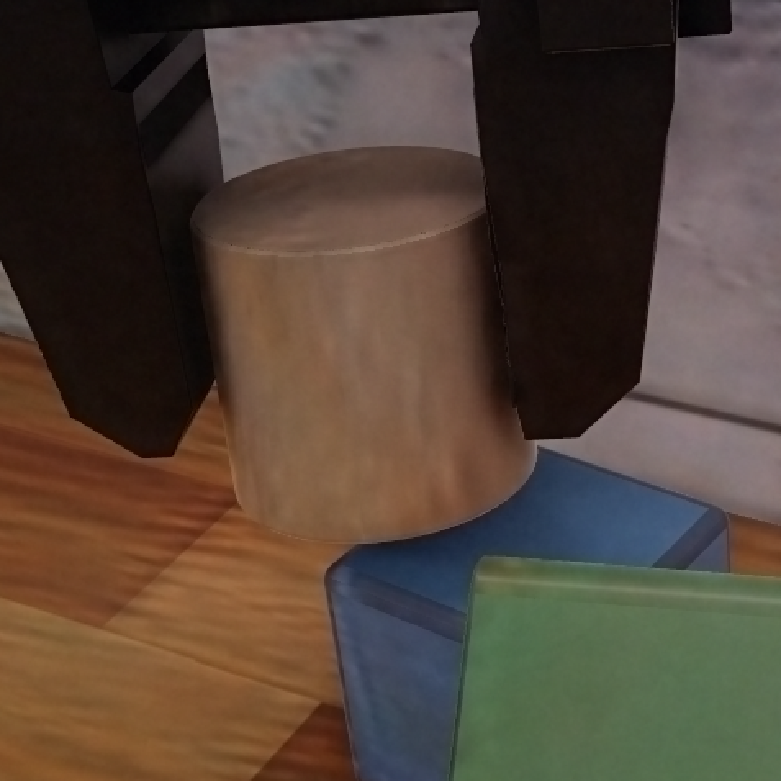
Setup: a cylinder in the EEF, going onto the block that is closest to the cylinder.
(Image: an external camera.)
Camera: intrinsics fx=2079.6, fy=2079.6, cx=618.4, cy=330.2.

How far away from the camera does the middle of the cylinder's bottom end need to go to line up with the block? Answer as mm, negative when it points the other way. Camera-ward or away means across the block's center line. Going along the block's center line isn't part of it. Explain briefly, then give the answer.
Bottom at x=387, y=473, block at x=527, y=536
Gap along the axis ≈ 8.2 mm
Pushed straight on, it lands at x=397, y=541
Its miss has a component of 11.9 px away from the camera
Scale that way ≈ 6.02 px/mm
Offset = 11.9 / 6.02 = 2.0 mm
Answer: -2.0
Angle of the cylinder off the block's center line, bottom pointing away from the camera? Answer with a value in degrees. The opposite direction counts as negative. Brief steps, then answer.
If it were straight, the cylinder would be seen about 56° from end-on
It's seen about 64° from end-on
Its upper end leans 64 - 56 = 8° away from the camera, so its bottom points towards the camera
Answer: -8
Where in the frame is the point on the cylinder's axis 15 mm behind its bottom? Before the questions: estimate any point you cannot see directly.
x=368, y=331
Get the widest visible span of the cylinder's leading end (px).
304
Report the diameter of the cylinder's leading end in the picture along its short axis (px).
133
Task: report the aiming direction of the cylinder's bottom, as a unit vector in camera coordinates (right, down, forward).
[0.08, 0.92, 0.39]
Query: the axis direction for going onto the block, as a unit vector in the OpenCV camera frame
[0.05, 0.85, 0.52]
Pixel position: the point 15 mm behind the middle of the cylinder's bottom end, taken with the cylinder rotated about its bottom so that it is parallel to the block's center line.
x=369, y=341
